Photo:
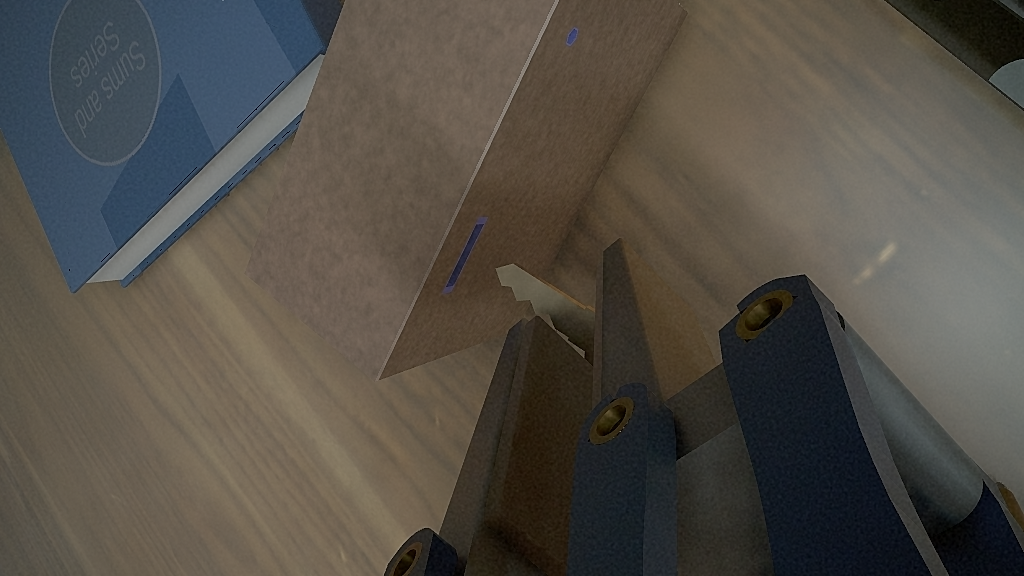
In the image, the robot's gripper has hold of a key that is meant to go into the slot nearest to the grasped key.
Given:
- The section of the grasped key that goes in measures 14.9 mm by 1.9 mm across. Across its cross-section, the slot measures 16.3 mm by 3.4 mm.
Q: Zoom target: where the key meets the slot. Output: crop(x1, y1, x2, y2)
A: crop(430, 100, 680, 350)
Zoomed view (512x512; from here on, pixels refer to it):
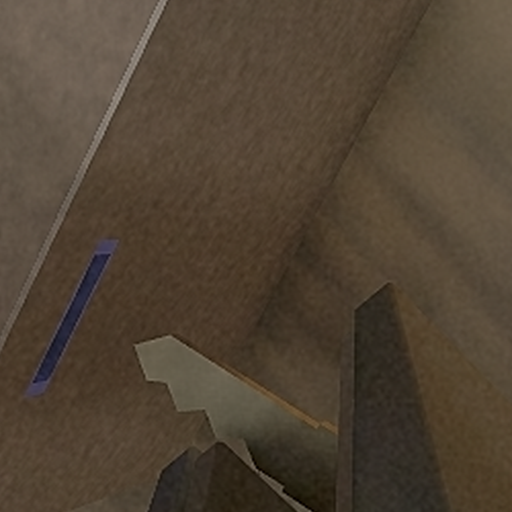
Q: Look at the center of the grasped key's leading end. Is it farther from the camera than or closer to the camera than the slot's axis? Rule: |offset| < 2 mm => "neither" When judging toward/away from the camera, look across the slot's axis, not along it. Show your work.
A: Leading end at [138, 342], slot at [70, 319]
Gap along the axis ≈ 9.5 mm
Pushed straight in, it lands at [70, 295]
Its miss has a component of 14.4 px closer to the camera
Scale that way ≈ 3.87 px/mm
Offset = 14.4 / 3.87 = 3.7 mm
So: closer
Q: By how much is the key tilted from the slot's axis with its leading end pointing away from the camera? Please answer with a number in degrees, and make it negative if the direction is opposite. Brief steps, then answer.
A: If it were straight, the key would be seen about 69° from end-on
It's seen about 72° from end-on
Its rear end leans 72 - 69 = 3° farther from the camera, so its leading end points closer to the camera
So: -3
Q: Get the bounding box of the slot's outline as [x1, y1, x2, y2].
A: [32, 254, 110, 383]
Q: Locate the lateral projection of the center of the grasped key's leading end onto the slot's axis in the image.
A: [138, 366]
